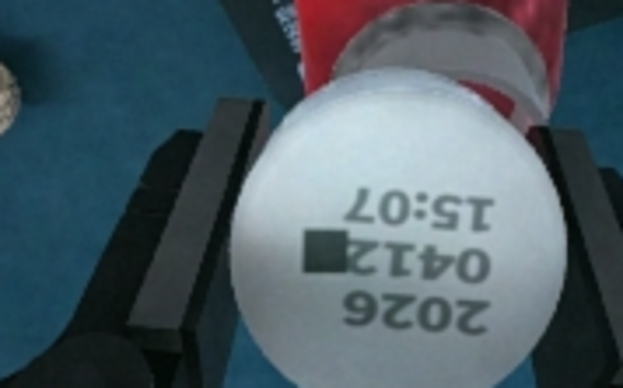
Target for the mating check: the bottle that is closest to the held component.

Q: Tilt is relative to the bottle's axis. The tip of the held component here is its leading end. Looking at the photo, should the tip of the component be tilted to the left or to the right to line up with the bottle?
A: To the right.
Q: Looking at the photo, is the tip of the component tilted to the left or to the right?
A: To the left.
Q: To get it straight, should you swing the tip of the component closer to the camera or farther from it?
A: closer
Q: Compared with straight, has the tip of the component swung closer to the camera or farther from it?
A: farther
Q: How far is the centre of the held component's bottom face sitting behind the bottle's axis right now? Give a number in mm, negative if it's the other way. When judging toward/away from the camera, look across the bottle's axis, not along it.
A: -1
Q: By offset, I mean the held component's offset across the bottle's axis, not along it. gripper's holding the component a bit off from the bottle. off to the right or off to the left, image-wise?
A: to the left
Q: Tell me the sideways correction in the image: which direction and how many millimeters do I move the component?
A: Right, 8 mm
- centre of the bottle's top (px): (446, 161)
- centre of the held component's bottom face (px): (393, 208)
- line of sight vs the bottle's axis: 39°
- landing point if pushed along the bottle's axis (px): (393, 160)
